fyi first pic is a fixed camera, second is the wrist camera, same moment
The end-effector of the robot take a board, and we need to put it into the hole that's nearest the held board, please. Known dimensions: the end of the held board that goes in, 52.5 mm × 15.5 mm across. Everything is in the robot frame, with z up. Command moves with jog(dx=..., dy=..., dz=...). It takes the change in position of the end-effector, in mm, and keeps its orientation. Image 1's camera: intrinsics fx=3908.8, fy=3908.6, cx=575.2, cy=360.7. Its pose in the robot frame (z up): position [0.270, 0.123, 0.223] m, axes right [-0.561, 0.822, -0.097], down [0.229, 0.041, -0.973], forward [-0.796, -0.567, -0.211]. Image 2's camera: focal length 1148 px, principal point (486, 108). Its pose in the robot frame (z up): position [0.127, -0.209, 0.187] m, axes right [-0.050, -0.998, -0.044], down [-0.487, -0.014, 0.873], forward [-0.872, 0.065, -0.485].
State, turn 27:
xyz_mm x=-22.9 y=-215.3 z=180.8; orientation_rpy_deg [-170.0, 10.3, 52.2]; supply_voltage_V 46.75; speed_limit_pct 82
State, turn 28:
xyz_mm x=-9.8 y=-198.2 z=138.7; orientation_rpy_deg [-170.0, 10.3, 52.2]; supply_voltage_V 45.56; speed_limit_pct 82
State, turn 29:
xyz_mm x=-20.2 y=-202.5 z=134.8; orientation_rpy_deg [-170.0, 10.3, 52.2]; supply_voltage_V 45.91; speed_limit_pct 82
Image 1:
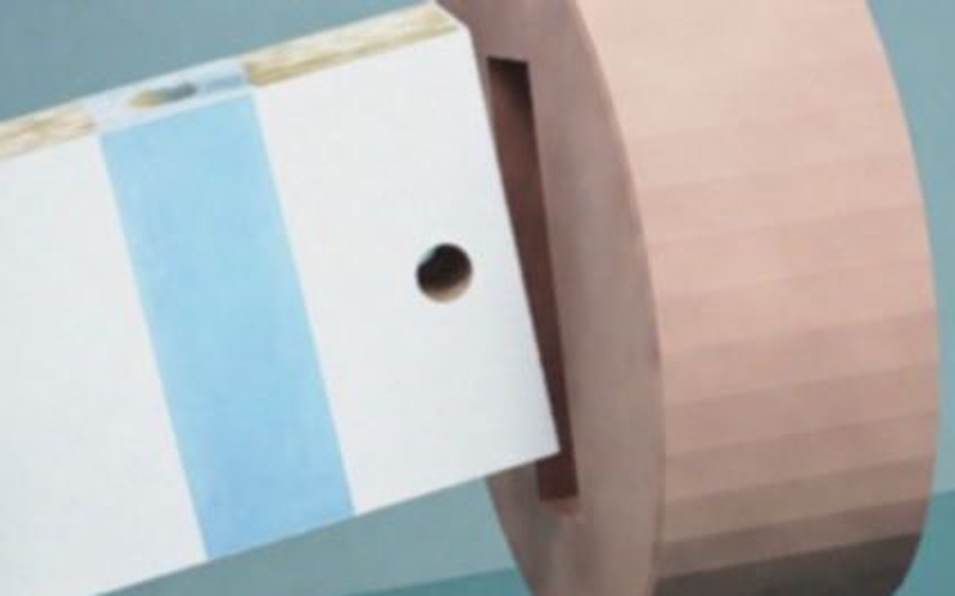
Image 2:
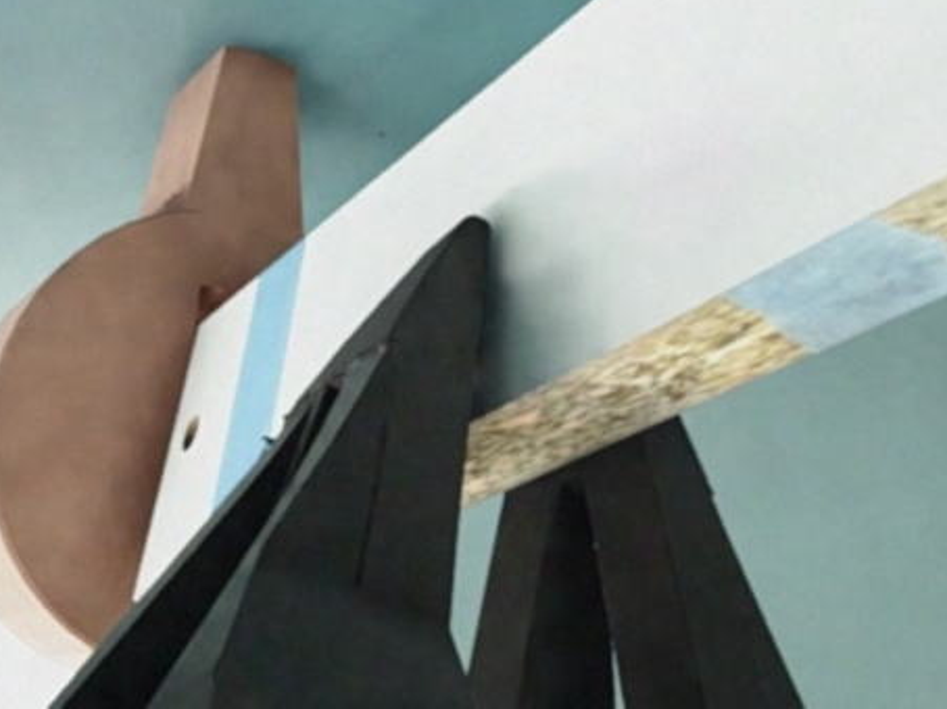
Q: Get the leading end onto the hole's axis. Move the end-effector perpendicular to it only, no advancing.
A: jog(dx=-3.2, dy=-4.1, dz=-8.8)

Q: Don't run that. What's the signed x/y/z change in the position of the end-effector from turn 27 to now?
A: x=2.7 y=12.8 z=-46.0
